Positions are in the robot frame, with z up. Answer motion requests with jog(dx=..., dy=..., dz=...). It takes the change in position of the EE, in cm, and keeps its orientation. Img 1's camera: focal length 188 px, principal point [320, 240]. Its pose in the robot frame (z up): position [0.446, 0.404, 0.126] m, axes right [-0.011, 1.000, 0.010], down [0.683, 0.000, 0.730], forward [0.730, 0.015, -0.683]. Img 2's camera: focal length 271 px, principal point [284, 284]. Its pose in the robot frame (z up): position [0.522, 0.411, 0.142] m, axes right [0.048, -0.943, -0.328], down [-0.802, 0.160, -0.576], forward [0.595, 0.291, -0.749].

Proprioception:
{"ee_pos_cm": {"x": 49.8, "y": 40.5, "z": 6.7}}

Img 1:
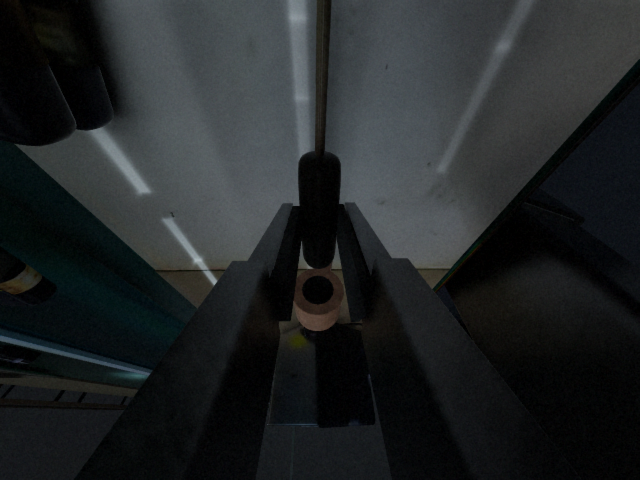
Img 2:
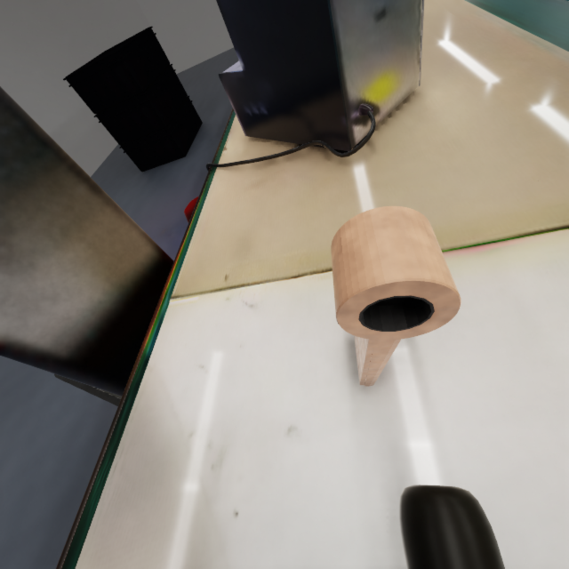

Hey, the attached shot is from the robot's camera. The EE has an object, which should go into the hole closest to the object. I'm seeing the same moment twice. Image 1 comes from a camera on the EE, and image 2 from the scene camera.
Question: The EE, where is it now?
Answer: {"x": 49.8, "y": 40.5, "z": 6.7}
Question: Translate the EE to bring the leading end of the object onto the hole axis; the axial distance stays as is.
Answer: jog(dx=0.0, dy=0.0, dz=-0.7)
